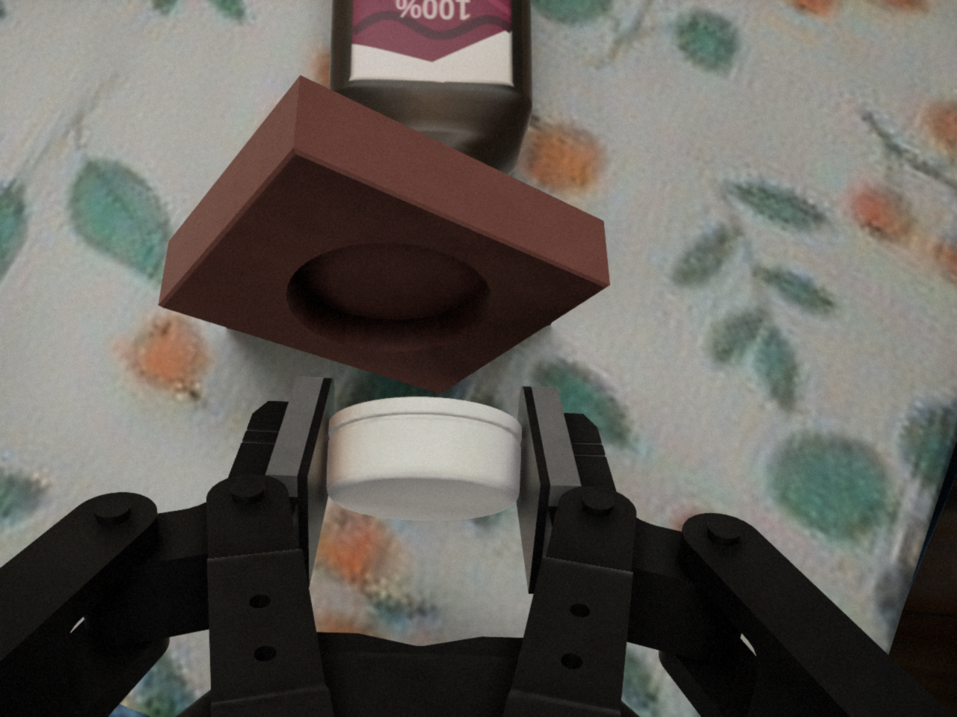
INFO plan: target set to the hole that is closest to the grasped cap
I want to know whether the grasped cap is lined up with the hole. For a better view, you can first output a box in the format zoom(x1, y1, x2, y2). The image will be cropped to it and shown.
zoom(180, 140, 650, 610)
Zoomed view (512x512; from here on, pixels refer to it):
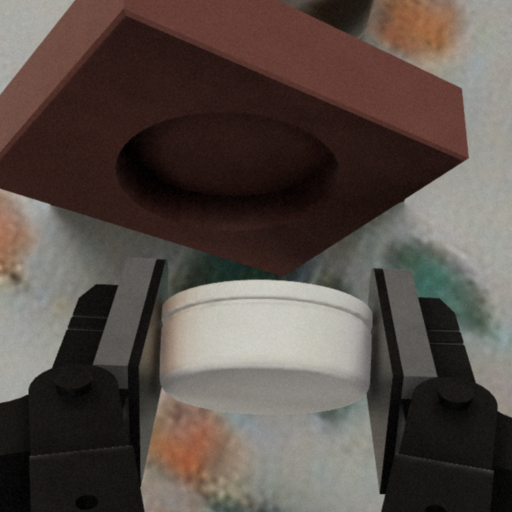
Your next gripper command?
Swing the grasped cap's back end 6.6 deg toward the camera, pivoting on its leading end. Shift the grasped cap 8 mm left and 4 mm away from the camera. Then push it straight in.
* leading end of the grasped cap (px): (267, 314)
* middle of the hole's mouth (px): (228, 176)
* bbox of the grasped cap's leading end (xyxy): [160, 278, 373, 344]
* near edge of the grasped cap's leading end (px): (270, 278)
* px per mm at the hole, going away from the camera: 2.7
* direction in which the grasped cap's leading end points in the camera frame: [0.01, -0.93, 0.38]
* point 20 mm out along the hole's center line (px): (225, 268)
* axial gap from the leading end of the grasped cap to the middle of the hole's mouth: 31 mm
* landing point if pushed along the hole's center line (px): (268, 167)
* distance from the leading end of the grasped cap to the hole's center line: 8 mm
